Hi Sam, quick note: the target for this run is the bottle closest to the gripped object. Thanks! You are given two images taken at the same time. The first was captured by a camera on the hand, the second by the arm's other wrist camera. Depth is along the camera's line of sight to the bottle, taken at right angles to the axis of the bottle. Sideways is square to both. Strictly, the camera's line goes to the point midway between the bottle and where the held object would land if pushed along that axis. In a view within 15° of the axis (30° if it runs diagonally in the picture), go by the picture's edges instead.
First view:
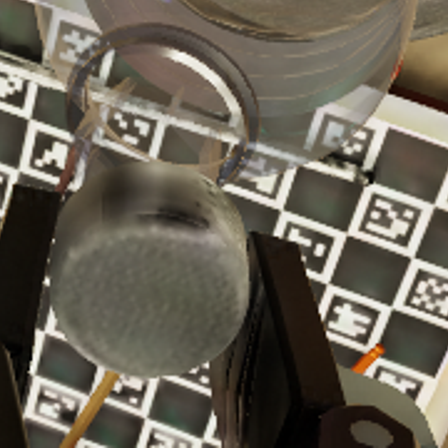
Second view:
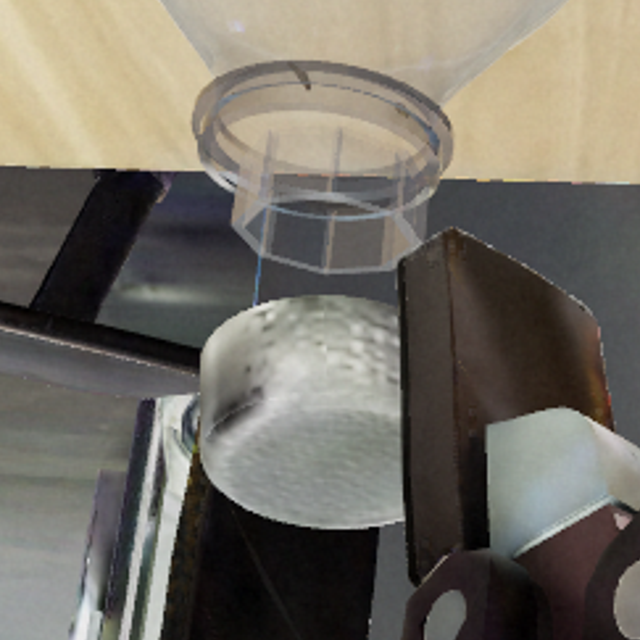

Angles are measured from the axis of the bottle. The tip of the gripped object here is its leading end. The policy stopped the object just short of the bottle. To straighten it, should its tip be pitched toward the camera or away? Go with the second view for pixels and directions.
Its tip should be pitched toward the camera.
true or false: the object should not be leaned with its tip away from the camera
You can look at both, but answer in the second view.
true
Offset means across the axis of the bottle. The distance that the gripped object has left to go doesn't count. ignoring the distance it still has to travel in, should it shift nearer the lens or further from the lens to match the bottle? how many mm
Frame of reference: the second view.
further from the lens, 5.8 mm
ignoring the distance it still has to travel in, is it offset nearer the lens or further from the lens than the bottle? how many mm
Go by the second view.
nearer the lens, 5.8 mm
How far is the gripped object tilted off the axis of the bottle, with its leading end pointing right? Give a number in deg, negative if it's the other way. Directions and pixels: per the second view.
-4
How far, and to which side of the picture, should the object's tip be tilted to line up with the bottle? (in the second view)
4° to the right
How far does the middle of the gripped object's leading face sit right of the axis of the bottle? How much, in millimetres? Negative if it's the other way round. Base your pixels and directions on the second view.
2.0
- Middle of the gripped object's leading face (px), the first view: (149, 246)
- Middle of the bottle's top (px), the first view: (141, 168)
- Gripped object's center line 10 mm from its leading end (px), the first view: (149, 292)
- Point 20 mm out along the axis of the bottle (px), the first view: (100, 249)
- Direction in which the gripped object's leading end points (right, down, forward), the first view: [0.01, -0.47, 0.88]
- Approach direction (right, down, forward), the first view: [0.27, -0.47, 0.84]
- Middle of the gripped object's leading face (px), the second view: (331, 372)
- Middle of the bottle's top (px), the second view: (328, 235)
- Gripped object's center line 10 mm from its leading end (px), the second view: (329, 457)
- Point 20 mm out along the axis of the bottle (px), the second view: (307, 407)
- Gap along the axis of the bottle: 17.9 mm
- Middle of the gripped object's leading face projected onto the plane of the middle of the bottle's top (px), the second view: (348, 214)
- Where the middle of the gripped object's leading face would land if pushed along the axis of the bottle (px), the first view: (182, 173)
